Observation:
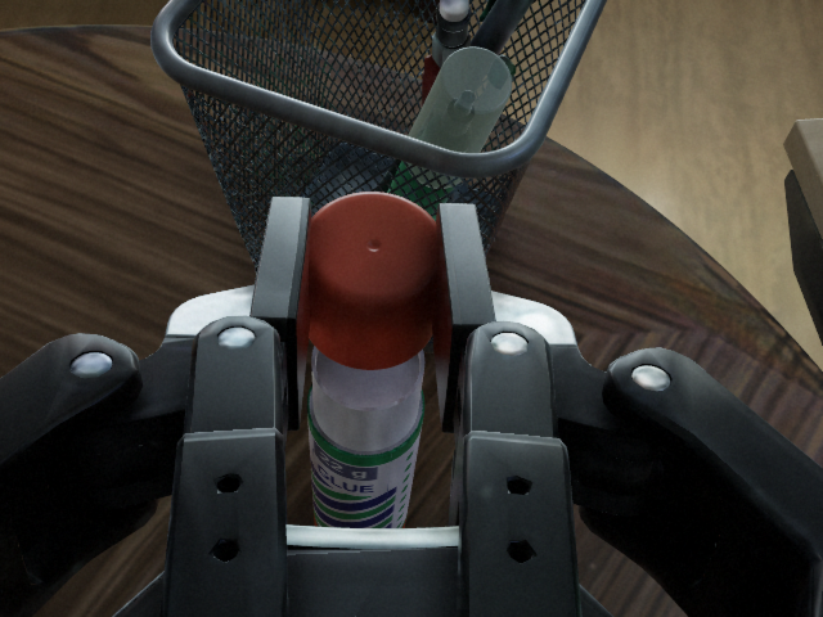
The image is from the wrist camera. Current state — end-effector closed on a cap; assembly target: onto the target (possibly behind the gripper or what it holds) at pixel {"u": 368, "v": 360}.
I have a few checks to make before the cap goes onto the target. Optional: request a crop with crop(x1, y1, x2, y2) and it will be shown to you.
crop(230, 180, 490, 440)
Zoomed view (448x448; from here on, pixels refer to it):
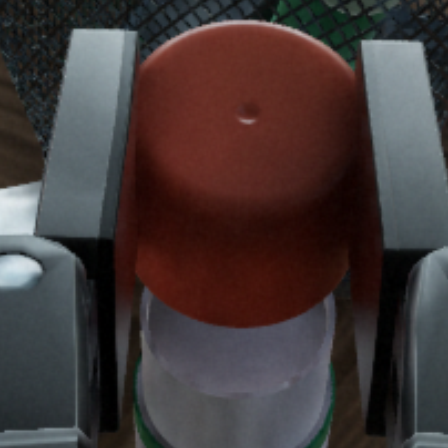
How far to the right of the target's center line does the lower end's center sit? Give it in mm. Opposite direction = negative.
-0.3
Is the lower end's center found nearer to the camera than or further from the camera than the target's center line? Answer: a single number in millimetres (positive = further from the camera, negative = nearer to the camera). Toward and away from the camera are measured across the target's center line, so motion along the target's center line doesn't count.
+2.6
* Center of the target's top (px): (238,310)
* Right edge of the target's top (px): (336,315)
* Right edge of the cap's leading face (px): (356,233)
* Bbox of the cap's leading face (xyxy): [123, 132, 356, 329]
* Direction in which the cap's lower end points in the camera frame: [-0.07, 0.54, 0.84]
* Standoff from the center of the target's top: 14.4 mm
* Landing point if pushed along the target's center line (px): (236,291)
